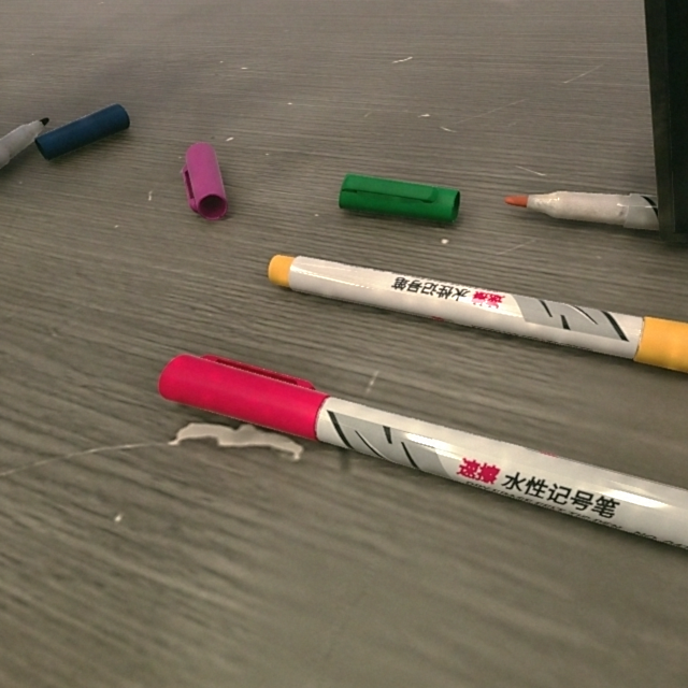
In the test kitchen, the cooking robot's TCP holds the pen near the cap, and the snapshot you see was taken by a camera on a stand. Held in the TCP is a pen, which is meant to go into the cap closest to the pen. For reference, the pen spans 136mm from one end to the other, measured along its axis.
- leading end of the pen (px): (504, 200)
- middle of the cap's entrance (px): (456, 206)
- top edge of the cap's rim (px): (458, 192)
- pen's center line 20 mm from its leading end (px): (569, 205)
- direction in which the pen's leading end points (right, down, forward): [-0.93, -0.17, 0.32]
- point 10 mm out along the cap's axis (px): (486, 210)
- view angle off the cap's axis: 77.9 degrees
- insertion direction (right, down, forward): [-0.91, -0.22, 0.35]
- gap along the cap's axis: 13.9 mm
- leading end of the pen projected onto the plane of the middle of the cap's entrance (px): (462, 194)
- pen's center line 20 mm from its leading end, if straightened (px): (569, 208)
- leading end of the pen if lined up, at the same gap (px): (499, 212)
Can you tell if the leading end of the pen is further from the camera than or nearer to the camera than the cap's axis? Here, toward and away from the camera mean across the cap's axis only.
further
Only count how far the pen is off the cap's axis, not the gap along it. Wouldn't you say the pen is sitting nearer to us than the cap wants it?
No
